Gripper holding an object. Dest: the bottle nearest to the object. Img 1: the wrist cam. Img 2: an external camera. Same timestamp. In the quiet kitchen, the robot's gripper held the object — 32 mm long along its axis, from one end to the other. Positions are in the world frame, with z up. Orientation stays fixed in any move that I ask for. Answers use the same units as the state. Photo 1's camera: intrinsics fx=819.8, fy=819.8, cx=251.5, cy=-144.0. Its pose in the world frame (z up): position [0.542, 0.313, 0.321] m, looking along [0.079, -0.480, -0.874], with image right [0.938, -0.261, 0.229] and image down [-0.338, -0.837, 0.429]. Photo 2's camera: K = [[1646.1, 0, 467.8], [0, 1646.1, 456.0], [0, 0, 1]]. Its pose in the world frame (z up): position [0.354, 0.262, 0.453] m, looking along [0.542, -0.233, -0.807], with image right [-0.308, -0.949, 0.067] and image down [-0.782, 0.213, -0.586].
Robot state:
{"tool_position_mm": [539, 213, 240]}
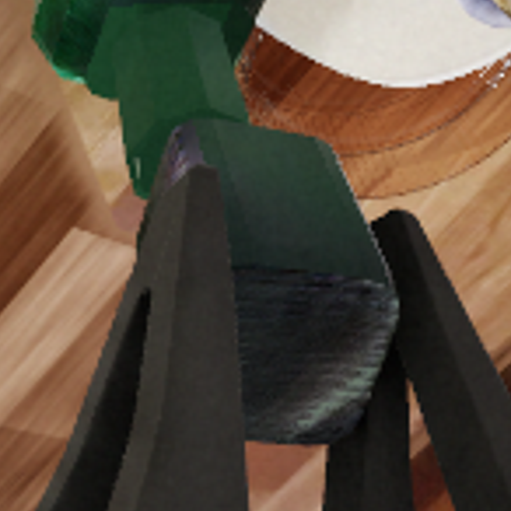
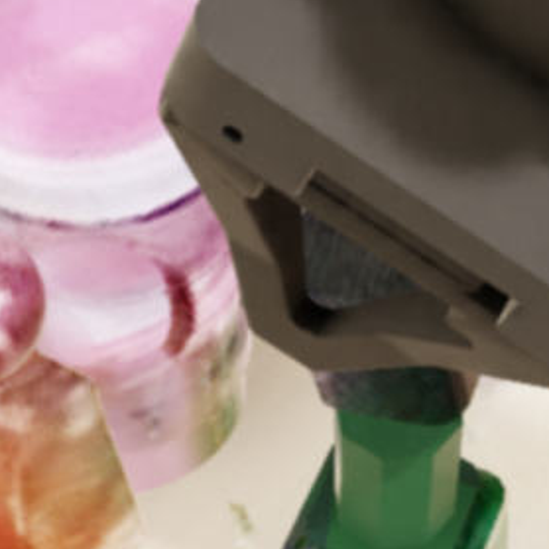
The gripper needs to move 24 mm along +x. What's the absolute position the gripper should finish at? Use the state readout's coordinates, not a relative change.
[563, 213, 240]
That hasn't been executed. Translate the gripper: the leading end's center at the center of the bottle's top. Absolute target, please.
[534, 216, 231]
